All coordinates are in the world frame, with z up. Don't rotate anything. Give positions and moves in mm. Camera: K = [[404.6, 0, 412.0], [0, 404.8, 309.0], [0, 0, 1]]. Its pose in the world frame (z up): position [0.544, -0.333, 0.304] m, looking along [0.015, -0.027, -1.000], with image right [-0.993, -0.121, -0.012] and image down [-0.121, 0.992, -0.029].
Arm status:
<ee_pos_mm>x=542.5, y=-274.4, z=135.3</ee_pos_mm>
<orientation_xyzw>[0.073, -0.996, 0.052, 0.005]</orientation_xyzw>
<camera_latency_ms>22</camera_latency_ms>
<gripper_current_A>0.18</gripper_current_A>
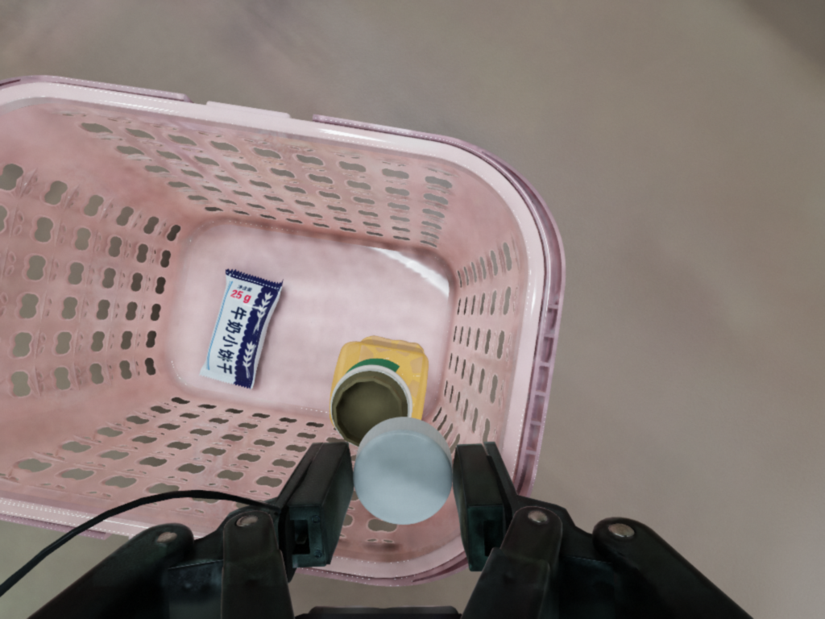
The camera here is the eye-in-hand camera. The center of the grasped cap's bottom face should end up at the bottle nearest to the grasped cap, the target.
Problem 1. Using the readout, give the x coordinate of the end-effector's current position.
542.5
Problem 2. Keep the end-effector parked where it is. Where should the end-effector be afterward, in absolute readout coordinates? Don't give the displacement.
x=542.5, y=-274.4, z=135.3
